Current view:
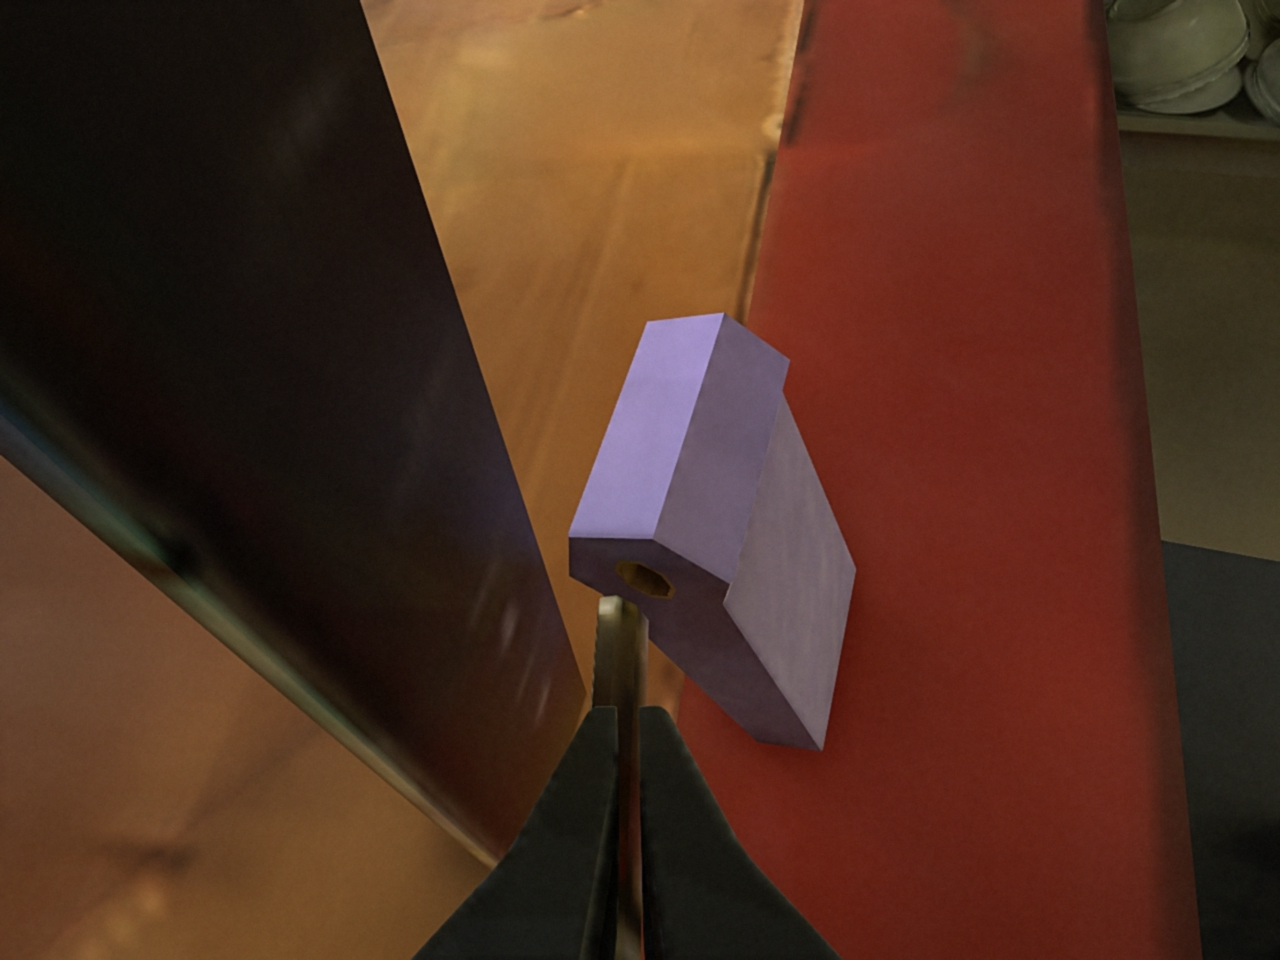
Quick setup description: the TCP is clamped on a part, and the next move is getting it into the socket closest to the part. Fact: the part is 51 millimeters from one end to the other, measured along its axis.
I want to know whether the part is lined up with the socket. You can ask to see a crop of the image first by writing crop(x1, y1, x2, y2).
crop(490, 500, 800, 810)
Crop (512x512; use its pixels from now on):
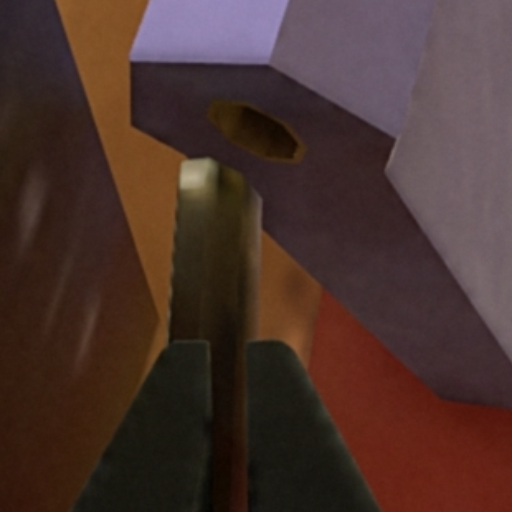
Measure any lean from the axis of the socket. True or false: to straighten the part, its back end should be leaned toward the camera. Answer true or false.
false
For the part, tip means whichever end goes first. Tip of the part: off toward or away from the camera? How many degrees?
Away, 18°
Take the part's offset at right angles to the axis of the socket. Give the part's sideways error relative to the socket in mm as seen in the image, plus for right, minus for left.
-2 mm
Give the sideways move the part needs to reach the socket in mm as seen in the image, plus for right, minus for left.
+2 mm
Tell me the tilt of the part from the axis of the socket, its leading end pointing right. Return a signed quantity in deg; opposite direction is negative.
-12
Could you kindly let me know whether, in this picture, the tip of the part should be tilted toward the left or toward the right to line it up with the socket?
The tip should be tilted toward the right.
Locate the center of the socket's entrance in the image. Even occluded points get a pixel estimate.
[256, 132]
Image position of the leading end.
[220, 184]
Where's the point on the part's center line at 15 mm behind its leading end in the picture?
[212, 330]
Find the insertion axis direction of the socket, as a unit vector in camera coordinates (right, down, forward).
[0.28, -0.82, 0.49]
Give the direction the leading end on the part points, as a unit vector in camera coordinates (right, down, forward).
[0.03, -0.69, 0.73]
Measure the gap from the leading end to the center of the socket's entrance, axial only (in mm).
6 mm
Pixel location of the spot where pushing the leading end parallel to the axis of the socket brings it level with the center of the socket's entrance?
[239, 125]
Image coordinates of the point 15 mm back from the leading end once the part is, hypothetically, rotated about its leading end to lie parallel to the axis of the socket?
[168, 345]
